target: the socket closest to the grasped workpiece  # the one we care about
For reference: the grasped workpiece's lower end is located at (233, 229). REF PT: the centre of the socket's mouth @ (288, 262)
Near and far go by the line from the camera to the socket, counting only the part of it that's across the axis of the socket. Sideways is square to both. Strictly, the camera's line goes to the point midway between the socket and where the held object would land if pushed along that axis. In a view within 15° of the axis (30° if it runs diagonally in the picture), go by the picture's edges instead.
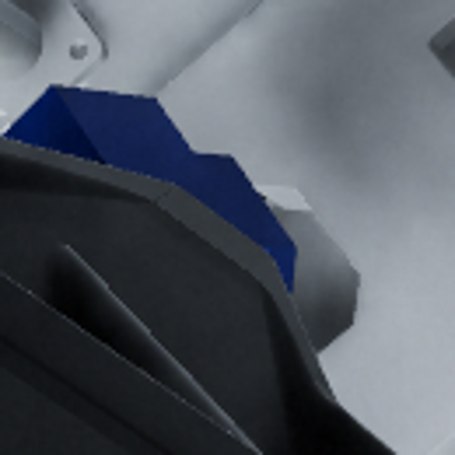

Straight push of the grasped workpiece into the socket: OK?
No. Tilt the grasped workpiece's tail end 14° up in the image, pivoting on its leading end. Then push it straight in.
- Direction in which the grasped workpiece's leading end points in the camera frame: [0.51, 0.06, 0.86]
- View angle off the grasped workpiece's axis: 30°
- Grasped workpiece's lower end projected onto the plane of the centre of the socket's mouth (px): (288, 260)
